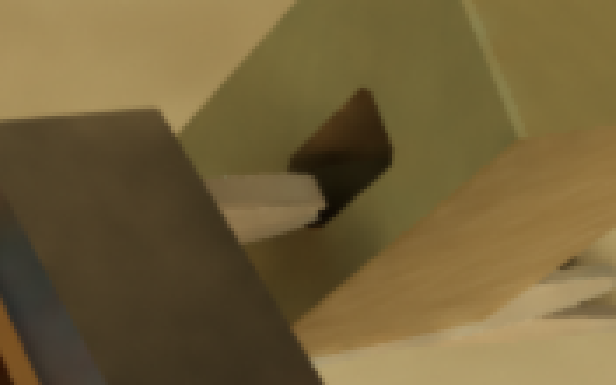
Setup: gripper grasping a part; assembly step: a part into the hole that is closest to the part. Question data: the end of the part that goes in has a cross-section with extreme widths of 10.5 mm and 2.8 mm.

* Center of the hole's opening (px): [338, 161]
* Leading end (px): [316, 199]
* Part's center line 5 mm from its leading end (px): [271, 207]
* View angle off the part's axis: 45°
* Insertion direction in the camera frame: [0.80, -0.05, 0.60]
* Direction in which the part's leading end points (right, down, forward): [0.66, -0.02, 0.75]
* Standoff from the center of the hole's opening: 2 mm
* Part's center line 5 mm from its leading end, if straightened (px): [263, 207]
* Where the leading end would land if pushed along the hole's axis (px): [338, 196]
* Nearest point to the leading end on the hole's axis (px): [316, 164]
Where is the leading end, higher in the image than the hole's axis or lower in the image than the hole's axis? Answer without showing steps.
Lower
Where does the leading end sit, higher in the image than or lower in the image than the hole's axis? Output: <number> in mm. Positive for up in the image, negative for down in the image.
-3
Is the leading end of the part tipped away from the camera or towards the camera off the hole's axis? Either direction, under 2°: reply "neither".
Away
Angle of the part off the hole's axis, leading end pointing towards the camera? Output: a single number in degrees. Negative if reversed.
-12
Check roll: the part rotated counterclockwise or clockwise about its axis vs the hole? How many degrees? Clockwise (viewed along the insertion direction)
Counterclockwise, 2°
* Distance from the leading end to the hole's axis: 3 mm
